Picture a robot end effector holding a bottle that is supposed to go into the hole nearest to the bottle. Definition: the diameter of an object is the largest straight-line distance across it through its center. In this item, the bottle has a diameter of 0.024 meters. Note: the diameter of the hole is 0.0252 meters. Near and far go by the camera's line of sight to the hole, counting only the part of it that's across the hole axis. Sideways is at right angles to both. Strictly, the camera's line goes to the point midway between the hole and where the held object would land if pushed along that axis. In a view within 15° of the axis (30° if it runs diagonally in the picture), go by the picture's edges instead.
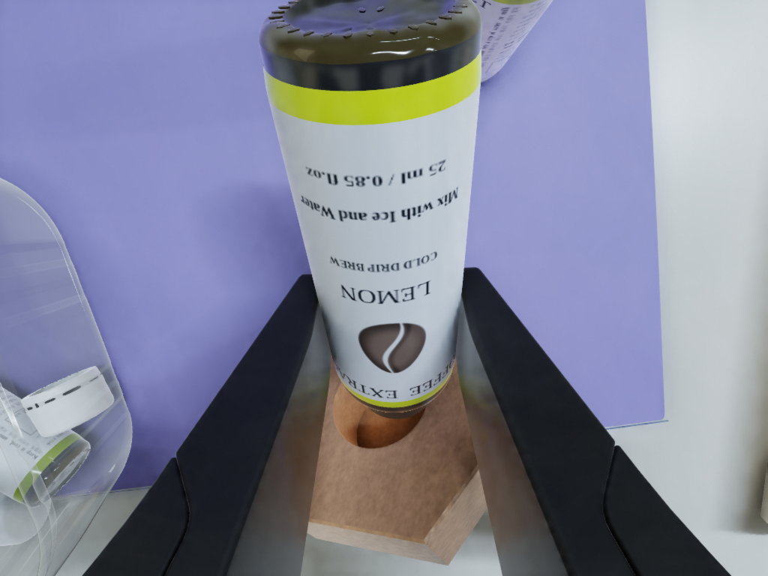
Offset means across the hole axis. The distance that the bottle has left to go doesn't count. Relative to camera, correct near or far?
Far
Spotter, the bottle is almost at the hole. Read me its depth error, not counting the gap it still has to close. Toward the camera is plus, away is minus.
+9.0 mm
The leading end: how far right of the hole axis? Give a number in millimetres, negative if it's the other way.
5.1
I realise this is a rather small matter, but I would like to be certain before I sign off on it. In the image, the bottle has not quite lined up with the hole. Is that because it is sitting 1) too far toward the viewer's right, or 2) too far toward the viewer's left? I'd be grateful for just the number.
1
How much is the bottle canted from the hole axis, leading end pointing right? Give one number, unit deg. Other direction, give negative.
-14.1
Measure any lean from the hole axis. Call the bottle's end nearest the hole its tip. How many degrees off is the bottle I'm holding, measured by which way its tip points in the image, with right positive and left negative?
-14.1°
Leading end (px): (396, 384)
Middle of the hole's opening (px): (379, 398)
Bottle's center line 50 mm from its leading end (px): (381, 179)
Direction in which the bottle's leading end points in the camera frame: [0.06, 0.70, 0.71]
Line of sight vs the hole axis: 35.1 degrees
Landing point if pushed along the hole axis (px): (414, 412)
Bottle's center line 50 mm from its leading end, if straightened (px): (284, 200)
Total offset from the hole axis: 10.3 mm
